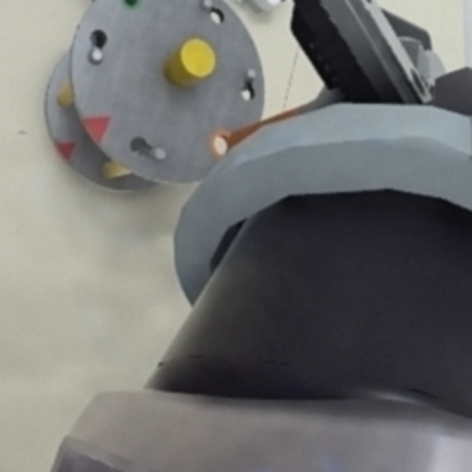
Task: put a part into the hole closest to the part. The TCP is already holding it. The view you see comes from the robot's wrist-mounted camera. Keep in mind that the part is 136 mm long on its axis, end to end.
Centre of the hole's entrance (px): [222, 144]
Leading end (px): [234, 142]
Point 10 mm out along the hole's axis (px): [231, 142]
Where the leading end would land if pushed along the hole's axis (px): [217, 147]
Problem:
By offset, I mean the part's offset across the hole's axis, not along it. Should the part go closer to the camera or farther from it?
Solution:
Farther
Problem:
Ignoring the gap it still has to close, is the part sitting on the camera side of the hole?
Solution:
Yes
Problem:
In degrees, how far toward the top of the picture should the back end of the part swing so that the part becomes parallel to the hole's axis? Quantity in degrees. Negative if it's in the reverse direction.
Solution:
-1.4
